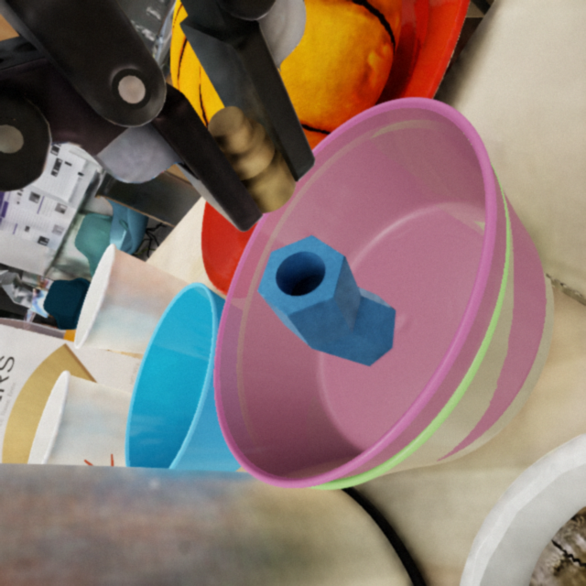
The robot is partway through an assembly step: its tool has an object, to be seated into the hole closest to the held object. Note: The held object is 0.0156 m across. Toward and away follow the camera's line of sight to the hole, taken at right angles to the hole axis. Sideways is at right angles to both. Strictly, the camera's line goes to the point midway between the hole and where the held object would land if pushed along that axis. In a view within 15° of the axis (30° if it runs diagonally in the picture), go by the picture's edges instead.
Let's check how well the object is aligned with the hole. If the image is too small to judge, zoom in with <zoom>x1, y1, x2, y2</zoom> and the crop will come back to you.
<zoom>170, 130, 470, 430</zoom>
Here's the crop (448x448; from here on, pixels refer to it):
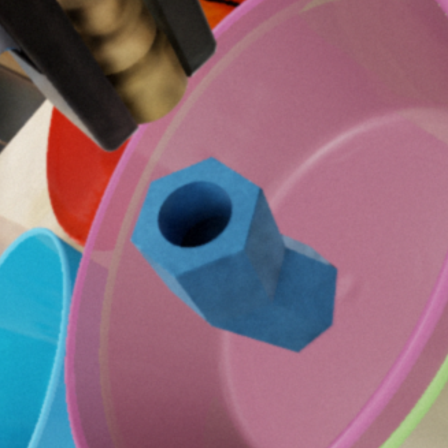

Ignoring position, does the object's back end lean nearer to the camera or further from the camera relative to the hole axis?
Nearer

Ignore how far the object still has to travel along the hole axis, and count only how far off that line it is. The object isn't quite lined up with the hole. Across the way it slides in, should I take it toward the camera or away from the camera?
toward

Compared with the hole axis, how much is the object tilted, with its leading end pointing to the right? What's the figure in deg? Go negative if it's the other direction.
3

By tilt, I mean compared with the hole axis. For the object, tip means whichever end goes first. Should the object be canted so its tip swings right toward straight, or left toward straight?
Left

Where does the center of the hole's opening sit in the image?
[194, 213]

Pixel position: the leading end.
[147, 88]

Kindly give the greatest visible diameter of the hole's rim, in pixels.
78

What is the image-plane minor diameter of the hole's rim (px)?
62

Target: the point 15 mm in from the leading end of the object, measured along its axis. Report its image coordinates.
[110, 29]

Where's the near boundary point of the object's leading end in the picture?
[164, 118]

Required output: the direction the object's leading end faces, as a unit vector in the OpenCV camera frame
[0.33, 0.40, 0.86]

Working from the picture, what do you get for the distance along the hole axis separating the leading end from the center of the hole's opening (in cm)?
3.2

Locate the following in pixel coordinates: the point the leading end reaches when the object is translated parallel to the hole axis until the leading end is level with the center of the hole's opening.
[203, 191]
